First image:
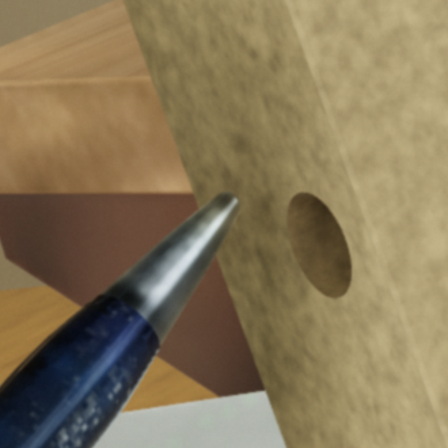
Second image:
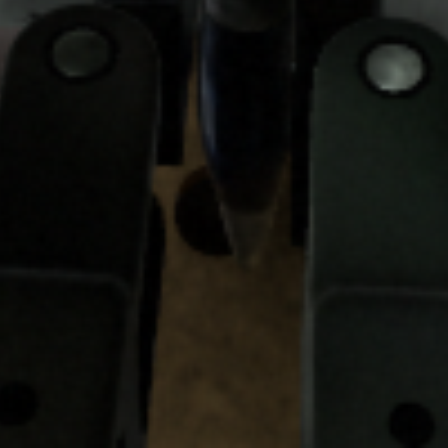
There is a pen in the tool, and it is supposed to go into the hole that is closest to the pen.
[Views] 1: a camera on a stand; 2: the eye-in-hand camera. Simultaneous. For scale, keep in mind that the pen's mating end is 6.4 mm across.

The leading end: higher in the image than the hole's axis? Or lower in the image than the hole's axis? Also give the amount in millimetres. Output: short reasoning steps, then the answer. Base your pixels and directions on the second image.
Leading end at (248, 264), hole at (218, 209)
Gap along the axis ≈ 6.1 mm
Pushed straight in, it lands at (246, 270)
Its miss has a component of 60.6 px toward the bottom of the picture
Scale that way ≈ 8.11 px/mm
Offset = 60.6 / 8.11 = 7.5 mm
So: 7.5 mm lower

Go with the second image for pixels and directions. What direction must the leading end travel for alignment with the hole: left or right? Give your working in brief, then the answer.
Leading end at (248, 264), hole at (218, 209)
Gap along the axis ≈ 6.1 mm
Pushed straight in, it lands at (246, 270)
Its miss has a component of 28.0 px right
Scale that way ≈ 7.76 px/mm
Offset = 28.0 / 7.76 = 3.6 mm
So: Left

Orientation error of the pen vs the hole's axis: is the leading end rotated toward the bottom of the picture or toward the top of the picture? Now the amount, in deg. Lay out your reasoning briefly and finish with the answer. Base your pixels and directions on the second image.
Leading end at (248, 264)
30 mm back along its center line: (247, 116)
If it were straight, that would be at (265, 227)
The difference has a component of 115.5 px toward the top of the picture
At about 9.16 px/mm, that's 115.5 / 9.16 = 12.6 mm
Its back end leans asin(12.6 / 30) = 25° that way, so its leading end points toward the bottom of the picture
So: 25° down

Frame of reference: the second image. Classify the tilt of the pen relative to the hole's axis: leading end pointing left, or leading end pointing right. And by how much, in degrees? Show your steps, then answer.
Leading end at (248, 264)
30 mm back along its center line: (247, 116)
If it were straight, that would be at (265, 227)
The difference has a component of 16.3 px left
At about 8.9 px/mm, that's 16.3 / 8.9 = 1.8 mm
Its back end leans asin(1.8 / 30) = 3° that way, so its leading end points right
So: 3° right
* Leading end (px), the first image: (233, 198)
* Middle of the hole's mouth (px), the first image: (319, 245)
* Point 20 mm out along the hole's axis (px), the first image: (161, 308)
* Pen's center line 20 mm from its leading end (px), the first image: (119, 331)
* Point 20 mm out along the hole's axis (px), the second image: (226, 182)
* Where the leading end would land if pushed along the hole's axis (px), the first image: (280, 179)

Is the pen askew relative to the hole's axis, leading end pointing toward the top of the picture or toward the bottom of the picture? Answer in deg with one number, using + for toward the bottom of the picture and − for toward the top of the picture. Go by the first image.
-25
